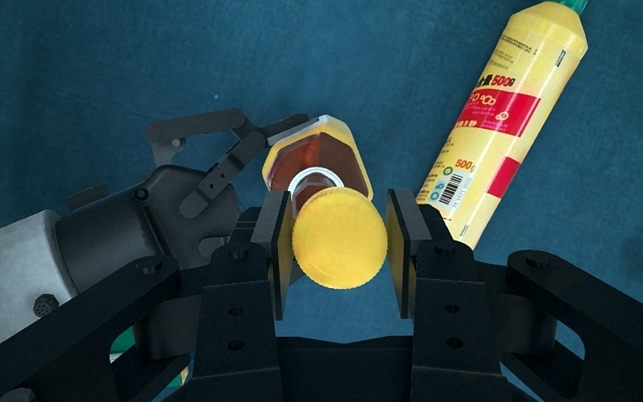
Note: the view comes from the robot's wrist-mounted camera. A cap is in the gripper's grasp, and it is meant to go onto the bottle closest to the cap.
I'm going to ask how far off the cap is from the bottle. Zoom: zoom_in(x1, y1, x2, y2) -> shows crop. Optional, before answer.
zoom_in(220, 100, 420, 300)
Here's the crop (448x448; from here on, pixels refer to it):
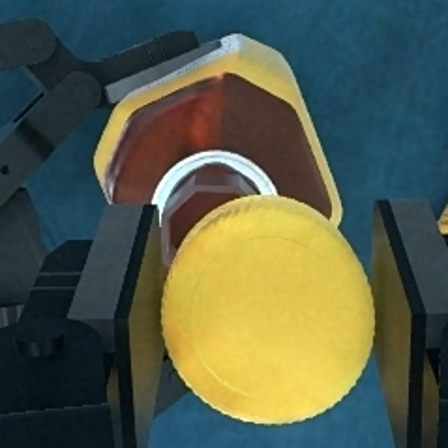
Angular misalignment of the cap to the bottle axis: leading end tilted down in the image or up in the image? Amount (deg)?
Down, 7°
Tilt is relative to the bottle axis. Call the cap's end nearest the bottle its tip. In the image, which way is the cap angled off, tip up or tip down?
Tip down
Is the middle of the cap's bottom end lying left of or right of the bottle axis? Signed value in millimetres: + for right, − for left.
9.9
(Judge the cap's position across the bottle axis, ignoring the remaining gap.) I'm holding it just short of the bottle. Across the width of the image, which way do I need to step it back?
To the left.
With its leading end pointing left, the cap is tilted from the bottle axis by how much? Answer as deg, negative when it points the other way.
0
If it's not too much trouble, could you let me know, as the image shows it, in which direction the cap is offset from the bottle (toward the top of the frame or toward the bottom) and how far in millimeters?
Toward the top of the frame, 7.9 mm
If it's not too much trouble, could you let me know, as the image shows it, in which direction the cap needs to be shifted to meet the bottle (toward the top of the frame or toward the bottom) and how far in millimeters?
Toward the bottom of the frame, 7.9 mm
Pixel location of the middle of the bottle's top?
(214, 240)
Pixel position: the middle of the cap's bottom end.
(269, 294)
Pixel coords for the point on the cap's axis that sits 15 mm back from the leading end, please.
(271, 311)
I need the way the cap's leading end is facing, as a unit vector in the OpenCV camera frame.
[0.02, -0.09, 1.00]
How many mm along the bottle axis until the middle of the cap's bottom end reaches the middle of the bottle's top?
Can't tell exactly from nearly end-on: probably 59 to 85 mm. A look from the side would help.
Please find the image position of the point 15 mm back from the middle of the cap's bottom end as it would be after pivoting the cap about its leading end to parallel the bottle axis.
(271, 324)
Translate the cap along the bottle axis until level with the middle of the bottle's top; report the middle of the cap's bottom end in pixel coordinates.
(262, 202)
